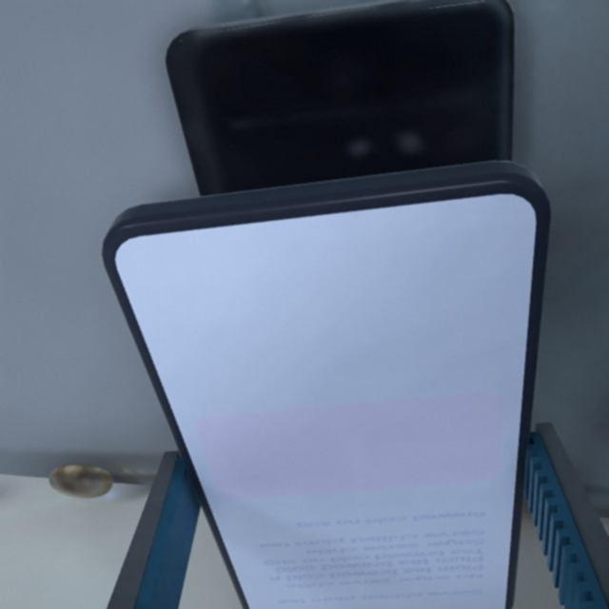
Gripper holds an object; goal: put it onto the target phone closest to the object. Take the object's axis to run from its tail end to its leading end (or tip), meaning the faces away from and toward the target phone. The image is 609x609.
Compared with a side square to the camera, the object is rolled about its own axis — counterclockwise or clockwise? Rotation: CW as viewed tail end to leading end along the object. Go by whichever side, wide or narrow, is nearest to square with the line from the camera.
Counterclockwise
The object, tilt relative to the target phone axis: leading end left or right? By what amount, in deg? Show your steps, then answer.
Leading end at (354, 451)
10 mm back along its center line: (356, 484)
If it were straight, that would be at (355, 482)
The difference has a component of 0.2 px right
At about 4.19 px/mm, that's 0.2 / 4.19 = 0.0 mm
Its tail end leans asin(0.0 / 10) = 0° that way
Answer: 0°
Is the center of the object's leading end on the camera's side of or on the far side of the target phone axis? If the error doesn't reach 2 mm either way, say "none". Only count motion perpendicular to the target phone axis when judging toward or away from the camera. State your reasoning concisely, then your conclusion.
Leading end at (354, 451), target phone at (370, 325)
Gap along the axis ≈ 43.4 mm
Pushed straight on, it lands at (350, 348)
Its miss has a component of 21.8 px away from the camera
Scale that way ≈ 2.68 px/mm
Offset = 21.8 / 2.68 = 8.1 mm
Answer: Far side
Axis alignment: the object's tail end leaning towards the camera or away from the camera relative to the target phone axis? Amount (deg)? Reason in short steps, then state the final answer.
Leading end at (354, 451)
10 mm back along its center line: (356, 484)
If it were straight, that would be at (355, 482)
The difference has a component of 2.6 px away from the camera
At about 2.91 px/mm, that's 2.6 / 2.91 = 0.9 mm
Its tail end leans asin(0.9 / 10) = 5° that way, so its leading end points towards the camera
Answer: Away, 5°
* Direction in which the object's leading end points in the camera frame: [0.02, -0.61, 0.79]
